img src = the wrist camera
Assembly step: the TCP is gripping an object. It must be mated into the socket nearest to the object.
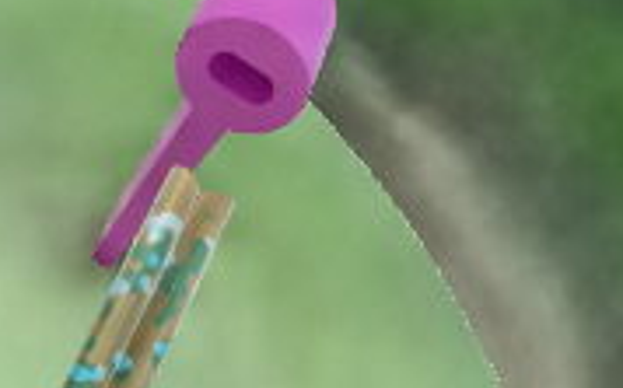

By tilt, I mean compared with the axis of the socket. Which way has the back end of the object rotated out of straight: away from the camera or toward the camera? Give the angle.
Away from the camera, 9.1°

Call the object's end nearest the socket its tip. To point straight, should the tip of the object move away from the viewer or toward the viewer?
away

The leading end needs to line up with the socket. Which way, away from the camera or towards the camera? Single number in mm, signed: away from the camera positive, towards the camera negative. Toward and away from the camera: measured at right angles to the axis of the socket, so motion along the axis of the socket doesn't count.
-0.1
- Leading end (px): (203, 185)
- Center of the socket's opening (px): (240, 78)
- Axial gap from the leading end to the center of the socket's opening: 31.5 mm
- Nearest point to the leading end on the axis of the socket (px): (196, 182)
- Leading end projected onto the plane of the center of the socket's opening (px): (246, 81)
